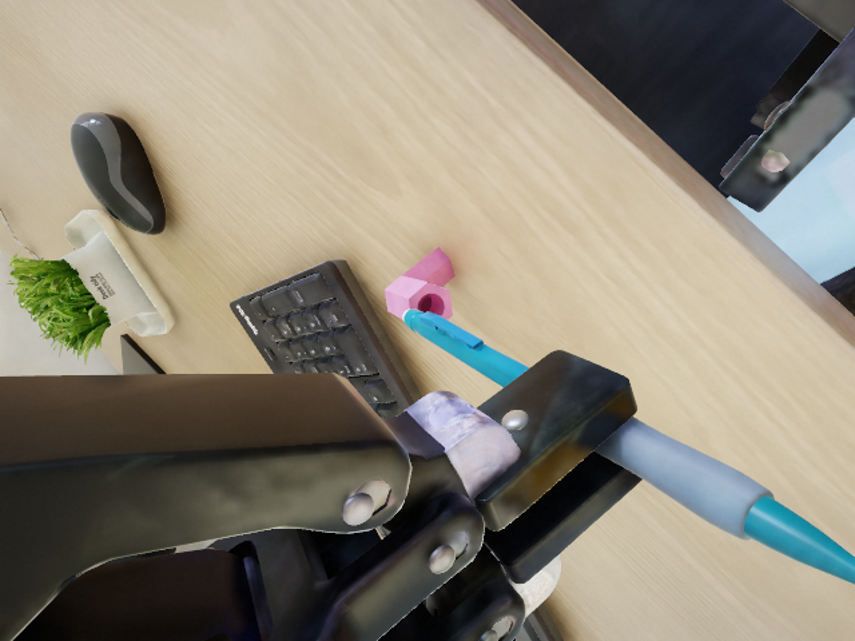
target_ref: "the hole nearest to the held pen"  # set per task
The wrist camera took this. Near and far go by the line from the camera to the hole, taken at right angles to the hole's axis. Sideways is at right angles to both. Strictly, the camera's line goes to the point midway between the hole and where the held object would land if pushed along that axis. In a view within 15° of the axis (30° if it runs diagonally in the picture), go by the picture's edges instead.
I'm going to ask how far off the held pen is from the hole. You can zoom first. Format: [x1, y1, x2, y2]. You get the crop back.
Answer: [330, 240, 470, 380]
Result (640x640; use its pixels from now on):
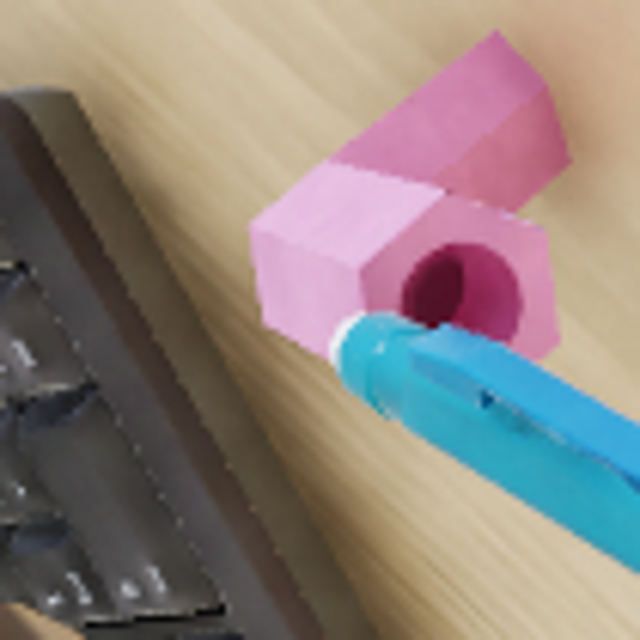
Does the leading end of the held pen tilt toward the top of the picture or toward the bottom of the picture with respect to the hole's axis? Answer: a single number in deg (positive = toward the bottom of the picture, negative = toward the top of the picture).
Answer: -2
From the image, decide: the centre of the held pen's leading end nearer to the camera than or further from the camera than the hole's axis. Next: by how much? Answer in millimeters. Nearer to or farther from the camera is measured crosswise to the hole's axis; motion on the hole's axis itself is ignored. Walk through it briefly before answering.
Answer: Leading end at x=361, y=347, hole at x=461, y=306
Gap along the axis ≈ 1.2 mm
Pushed straight in, it lands at x=357, y=345
Its miss has a component of 79.7 px nearer to the camera
Scale that way ≈ 10.53 px/mm
Offset = 79.7 / 10.53 = 7.6 mm
Final answer: Nearer, 7.6 mm
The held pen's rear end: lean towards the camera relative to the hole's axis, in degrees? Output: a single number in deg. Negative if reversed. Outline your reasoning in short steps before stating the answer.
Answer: If it were straight, the held pen would be seen about 20° from end-on
It's seen about 27° from end-on
Its rear end leans 27 - 20 = 7° further from the camera, so its leading end points nearer to the camera
Final answer: -7
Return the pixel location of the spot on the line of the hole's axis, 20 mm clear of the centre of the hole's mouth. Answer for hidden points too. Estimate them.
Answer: x=546, y=339
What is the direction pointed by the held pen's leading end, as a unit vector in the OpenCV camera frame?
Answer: [-0.43, -0.23, 0.87]
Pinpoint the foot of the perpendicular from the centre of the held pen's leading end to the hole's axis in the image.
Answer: x=466, y=308
